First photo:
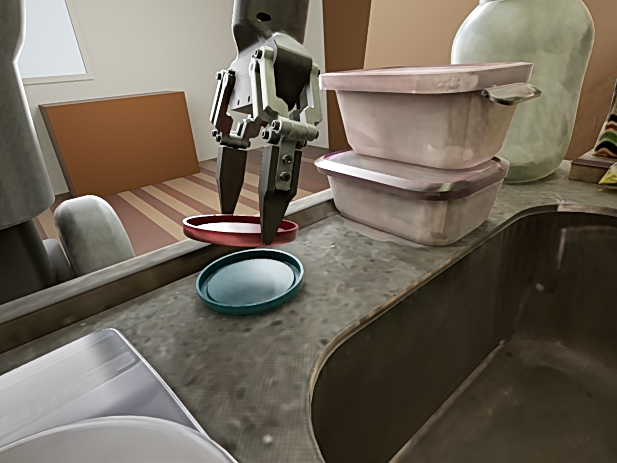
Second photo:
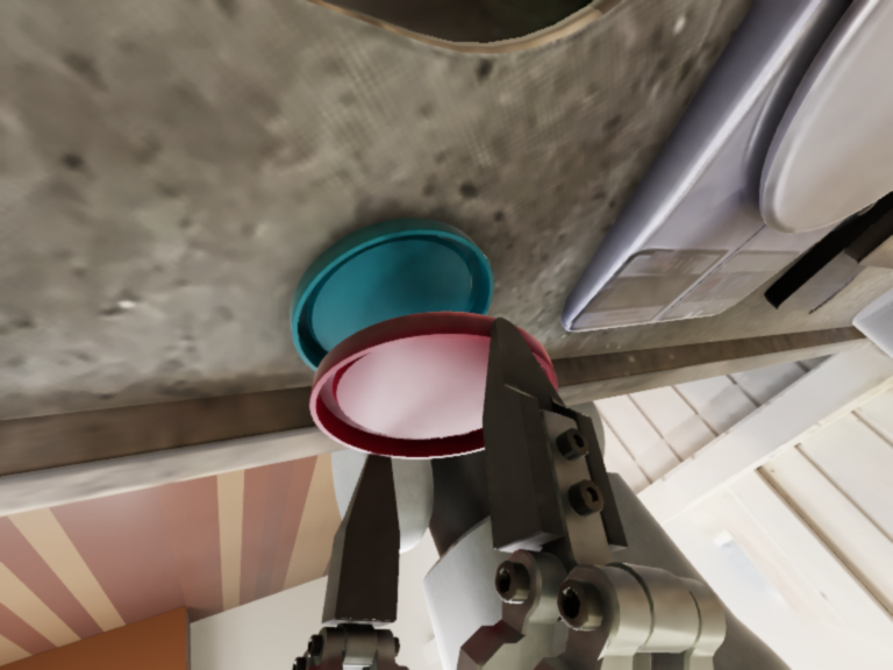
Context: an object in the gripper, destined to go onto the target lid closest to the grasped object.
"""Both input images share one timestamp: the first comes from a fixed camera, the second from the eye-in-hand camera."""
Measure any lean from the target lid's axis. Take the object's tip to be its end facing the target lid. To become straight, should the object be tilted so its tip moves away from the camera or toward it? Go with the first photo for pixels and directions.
It should be tilted so its tip moves away from the camera.
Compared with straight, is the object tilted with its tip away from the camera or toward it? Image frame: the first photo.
It's tilted with its tip toward the camera.
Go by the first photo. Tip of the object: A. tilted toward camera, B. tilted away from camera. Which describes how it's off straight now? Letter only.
A
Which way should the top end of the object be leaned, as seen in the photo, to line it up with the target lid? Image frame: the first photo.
Left
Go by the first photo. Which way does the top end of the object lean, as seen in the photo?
Right
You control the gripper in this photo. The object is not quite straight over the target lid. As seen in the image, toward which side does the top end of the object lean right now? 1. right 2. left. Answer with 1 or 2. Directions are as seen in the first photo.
1
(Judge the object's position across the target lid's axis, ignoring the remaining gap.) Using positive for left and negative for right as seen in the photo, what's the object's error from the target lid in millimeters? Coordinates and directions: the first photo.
+2 mm
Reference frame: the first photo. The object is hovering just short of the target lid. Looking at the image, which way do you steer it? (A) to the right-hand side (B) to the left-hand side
A
